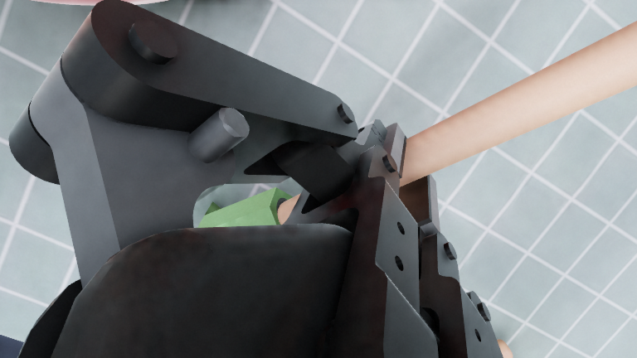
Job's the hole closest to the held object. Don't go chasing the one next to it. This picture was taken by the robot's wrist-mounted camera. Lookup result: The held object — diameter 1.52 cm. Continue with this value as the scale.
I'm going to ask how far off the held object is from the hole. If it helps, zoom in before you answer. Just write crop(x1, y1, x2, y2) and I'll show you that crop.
crop(210, 170, 310, 270)
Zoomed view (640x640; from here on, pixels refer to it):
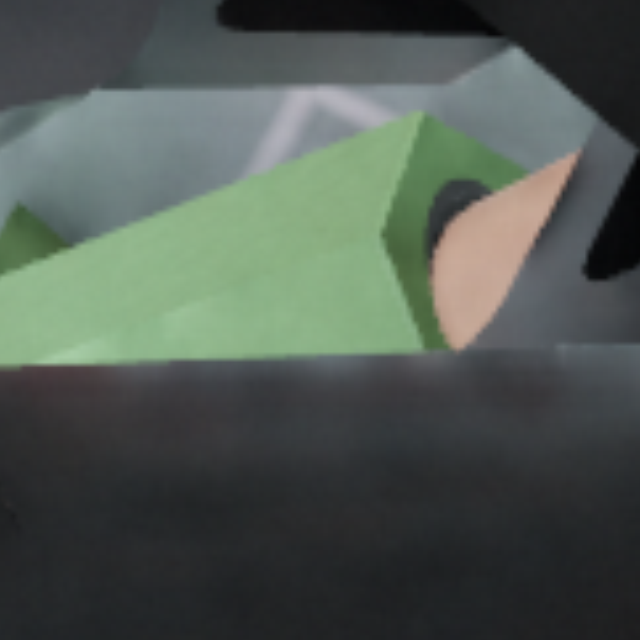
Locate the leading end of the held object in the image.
[489, 309]
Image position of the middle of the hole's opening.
[492, 287]
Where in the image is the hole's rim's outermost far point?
[536, 272]
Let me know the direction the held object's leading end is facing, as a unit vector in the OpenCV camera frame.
[-0.73, 0.38, 0.56]
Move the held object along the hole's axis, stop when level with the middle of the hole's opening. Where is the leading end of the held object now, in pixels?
[438, 327]
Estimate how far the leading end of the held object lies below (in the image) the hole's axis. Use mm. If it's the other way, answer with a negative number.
1.5
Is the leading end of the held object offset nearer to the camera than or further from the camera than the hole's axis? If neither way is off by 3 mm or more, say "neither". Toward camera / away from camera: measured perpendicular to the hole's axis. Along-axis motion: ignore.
nearer
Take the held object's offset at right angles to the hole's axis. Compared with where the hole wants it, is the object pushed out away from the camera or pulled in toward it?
Pulled in
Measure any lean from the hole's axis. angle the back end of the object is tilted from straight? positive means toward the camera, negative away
+13°
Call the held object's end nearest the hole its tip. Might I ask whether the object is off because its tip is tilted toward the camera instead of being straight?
No
